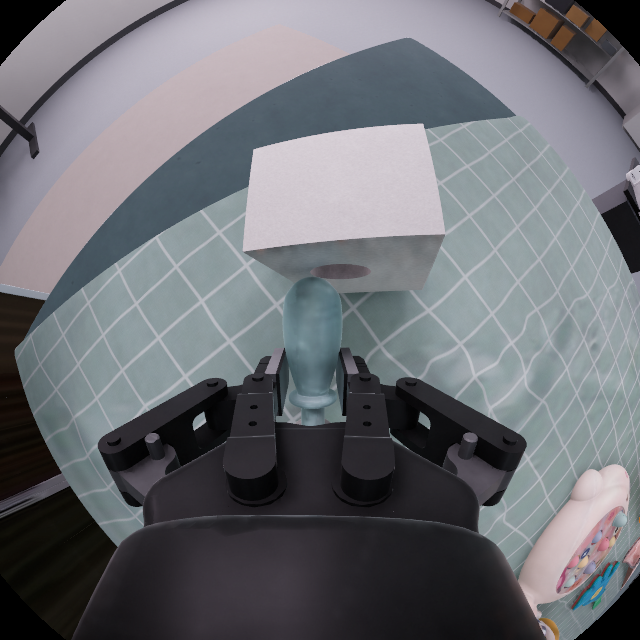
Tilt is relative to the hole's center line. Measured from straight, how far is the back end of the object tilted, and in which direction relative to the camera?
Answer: 9°, away from the camera
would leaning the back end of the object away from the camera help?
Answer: no
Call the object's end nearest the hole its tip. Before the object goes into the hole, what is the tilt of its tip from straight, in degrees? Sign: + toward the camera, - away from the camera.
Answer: +9°
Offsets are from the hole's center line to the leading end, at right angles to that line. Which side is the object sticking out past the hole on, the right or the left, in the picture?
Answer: left
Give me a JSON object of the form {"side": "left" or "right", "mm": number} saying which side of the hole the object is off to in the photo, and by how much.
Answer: {"side": "left", "mm": 14.9}
